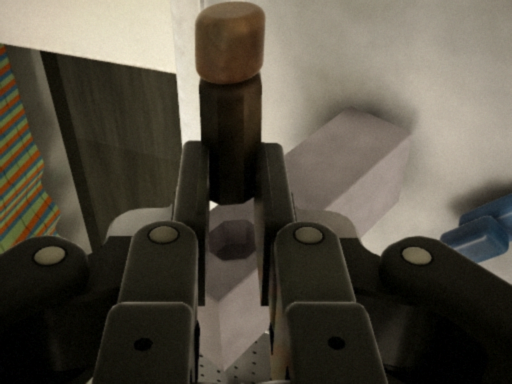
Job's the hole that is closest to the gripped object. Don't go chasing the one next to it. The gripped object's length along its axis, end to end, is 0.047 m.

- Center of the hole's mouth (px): (234, 239)
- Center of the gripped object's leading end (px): (232, 193)
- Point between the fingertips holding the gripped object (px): (232, 177)
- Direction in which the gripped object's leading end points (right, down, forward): [0.01, 0.84, 0.54]
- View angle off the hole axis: 43°
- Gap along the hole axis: 19.4 mm
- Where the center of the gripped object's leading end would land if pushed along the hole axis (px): (234, 245)
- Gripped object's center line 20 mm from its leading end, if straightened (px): (229, 130)
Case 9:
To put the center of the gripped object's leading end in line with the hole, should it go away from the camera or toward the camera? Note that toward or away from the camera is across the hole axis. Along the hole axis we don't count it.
Away
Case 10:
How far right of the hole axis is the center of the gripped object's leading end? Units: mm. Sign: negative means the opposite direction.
0.0
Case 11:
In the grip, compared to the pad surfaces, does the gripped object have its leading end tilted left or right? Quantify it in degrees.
3° right
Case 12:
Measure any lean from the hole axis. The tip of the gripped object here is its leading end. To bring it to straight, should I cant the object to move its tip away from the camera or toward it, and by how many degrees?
Tip away from the camera, 10°
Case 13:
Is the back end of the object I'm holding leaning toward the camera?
No.
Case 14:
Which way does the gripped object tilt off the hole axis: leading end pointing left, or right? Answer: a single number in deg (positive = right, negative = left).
-1
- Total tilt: 10°
